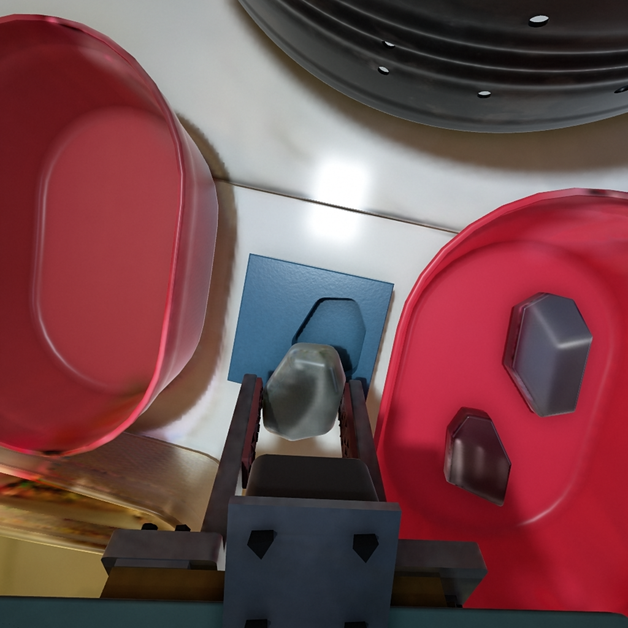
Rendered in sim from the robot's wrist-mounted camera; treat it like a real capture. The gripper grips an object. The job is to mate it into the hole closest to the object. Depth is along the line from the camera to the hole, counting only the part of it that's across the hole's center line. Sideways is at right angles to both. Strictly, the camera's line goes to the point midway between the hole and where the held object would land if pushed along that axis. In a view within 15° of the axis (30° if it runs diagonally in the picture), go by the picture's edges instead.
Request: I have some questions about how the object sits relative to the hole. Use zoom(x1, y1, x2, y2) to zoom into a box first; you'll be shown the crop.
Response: zoom(240, 210, 470, 440)
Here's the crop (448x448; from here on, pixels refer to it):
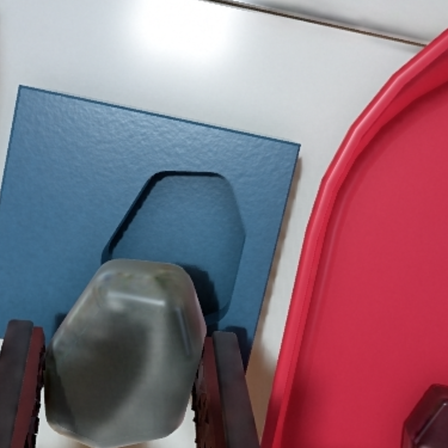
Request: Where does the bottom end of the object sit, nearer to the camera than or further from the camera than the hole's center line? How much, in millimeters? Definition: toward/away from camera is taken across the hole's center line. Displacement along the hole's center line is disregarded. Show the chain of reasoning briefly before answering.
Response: Leading end at (130, 334), hole at (170, 256)
Gap along the axis ≈ 15.9 mm
Pushed straight in, it lands at (140, 314)
Its miss has a component of 66.0 px further from the camera
Scale that way ≈ 3.8 px/mm
Offset = 66.0 / 3.8 = 17.4 mm
Final answer: 17.4 mm further
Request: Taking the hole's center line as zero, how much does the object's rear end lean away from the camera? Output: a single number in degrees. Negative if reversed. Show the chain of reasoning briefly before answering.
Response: Leading end at (130, 334)
10 mm back along its center line: (120, 356)
If it were straight, that would be at (123, 348)
The difference has a component of 9.3 px further from the camera
At about 4.3 px/mm, that's 9.3 / 4.3 = 2.2 mm
Its rear end leans asin(2.2 / 10) = 13° that way, so its leading end points nearer to the camera
Final answer: 13
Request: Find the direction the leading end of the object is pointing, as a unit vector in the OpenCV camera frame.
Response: [0.20, -0.33, 0.92]
